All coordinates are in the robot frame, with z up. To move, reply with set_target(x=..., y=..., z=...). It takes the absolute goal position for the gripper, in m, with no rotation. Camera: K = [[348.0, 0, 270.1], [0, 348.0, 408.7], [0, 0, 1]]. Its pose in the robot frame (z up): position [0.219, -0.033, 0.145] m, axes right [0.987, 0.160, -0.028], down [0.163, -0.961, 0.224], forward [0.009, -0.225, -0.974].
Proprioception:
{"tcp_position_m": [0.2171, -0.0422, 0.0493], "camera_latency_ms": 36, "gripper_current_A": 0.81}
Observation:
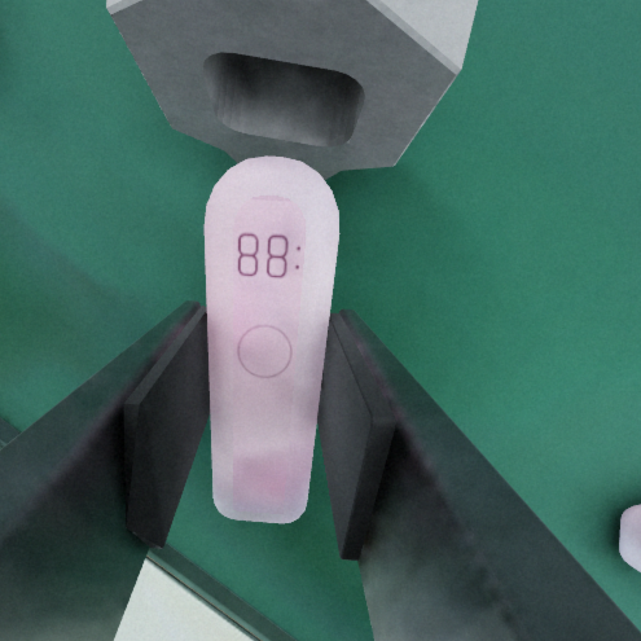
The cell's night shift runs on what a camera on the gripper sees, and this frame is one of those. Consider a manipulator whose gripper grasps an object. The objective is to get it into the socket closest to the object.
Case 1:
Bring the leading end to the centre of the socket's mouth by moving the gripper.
set_target(x=0.2170, y=-0.0320, z=0.0495)
